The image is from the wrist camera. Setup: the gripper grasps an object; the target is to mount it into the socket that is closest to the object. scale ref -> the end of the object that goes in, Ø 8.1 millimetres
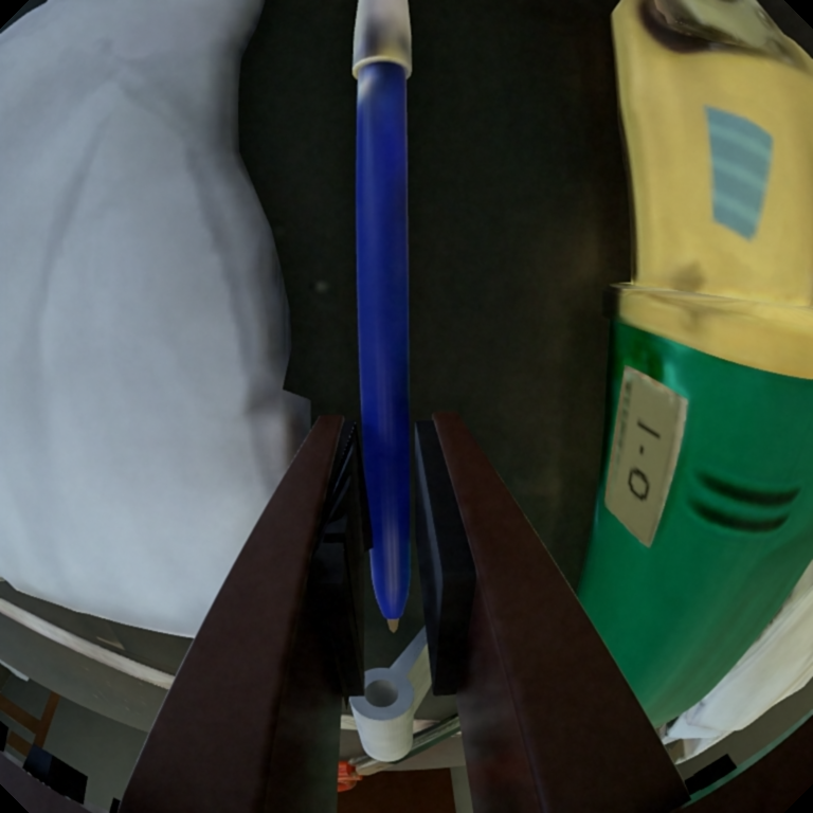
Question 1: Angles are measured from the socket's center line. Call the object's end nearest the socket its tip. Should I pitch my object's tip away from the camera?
Yes.
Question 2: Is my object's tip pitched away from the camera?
No.
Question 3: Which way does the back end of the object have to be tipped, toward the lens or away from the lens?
Toward the lens
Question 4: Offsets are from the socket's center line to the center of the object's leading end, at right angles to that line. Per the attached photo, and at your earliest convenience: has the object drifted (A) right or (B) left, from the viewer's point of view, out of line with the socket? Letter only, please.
A
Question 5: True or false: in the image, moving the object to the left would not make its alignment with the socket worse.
True
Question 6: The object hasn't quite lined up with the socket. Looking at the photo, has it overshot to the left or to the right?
It has overshot to the right.
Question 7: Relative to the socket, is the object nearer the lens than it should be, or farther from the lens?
Farther
